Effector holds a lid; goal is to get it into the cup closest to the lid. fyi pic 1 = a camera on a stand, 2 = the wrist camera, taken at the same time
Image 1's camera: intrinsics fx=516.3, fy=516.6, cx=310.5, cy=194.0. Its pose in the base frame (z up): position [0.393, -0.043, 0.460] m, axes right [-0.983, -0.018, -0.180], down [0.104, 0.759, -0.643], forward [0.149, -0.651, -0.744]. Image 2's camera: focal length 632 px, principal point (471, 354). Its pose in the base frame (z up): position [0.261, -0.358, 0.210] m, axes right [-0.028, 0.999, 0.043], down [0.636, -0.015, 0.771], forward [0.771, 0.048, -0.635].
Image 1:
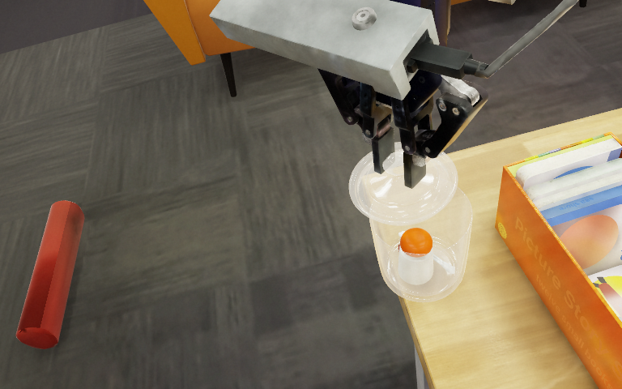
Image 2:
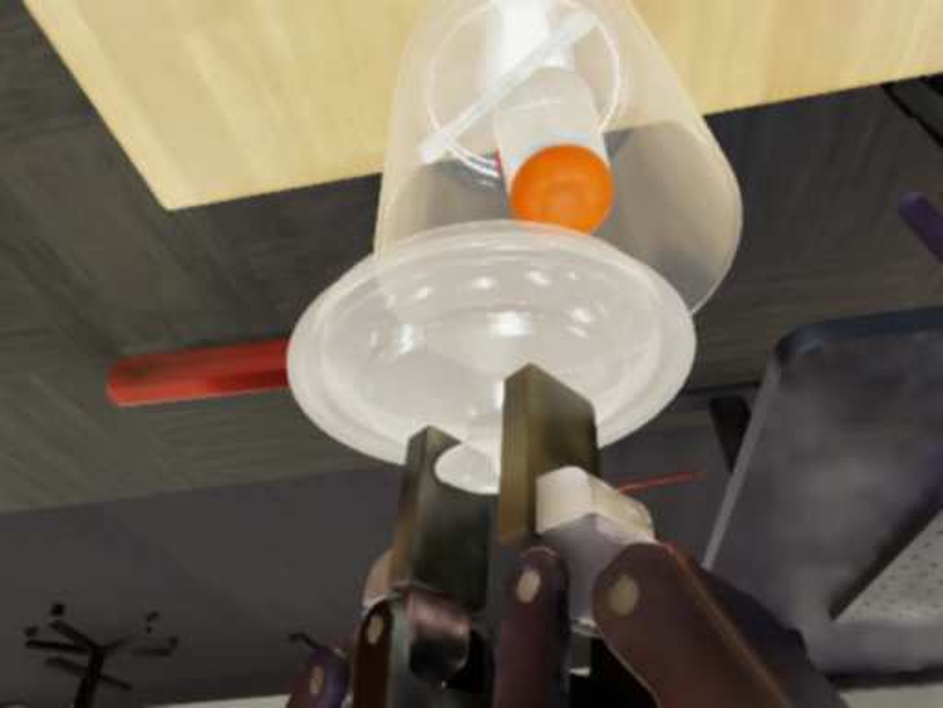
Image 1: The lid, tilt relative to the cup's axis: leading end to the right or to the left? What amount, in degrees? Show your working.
Leading end at (403, 187)
30 mm back along its center line: (399, 165)
If it were straight, that would be at (401, 164)
The difference has a component of 2.3 px to the left
At about 1.21 px/mm, that's 2.3 / 1.21 = 1.9 mm
Its tail end leans asin(1.9 / 30) = 4° that way, so its leading end points to the right
Answer: right, 4 degrees
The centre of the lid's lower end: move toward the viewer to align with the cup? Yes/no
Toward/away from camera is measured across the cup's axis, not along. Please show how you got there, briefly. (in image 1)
Image 1: leading end at (403, 187), cup at (419, 212)
Image 2: leading end at (488, 347), cup at (555, 265)
Let g be the gap along the axis, d the offset away from image 1's camera, and s the offset to the right in image 1
s ≈ -13.2 mm
In image 1 it looks 22.3 mm out along the axis: 0.62 g + 0.79 d + 0.02 s = 22.3
In image 2 it looks 16.2 mm out along the axis: 0.69 g - 0.23 d - 0.69 s = 16.2
Solving: g = 15.7 mm, d = 16.2 mm
Answer: yes
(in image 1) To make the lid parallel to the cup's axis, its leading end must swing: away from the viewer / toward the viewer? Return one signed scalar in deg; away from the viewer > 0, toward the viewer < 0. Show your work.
If it were straight, the lid would be seen about 41° from end-on
It's seen about 40° from end-on
Its tail end leans 41 - 40 = 1° toward the viewer, so its leading end points away from the viewer
Answer: -1
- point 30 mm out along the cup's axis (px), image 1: (419, 190)
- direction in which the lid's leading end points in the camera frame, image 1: [0.24, 0.63, 0.74]
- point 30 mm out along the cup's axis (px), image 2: (572, 359)
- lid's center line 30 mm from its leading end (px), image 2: (497, 457)
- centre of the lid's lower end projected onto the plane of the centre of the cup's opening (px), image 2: (485, 300)
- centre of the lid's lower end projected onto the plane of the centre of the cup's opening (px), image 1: (404, 199)
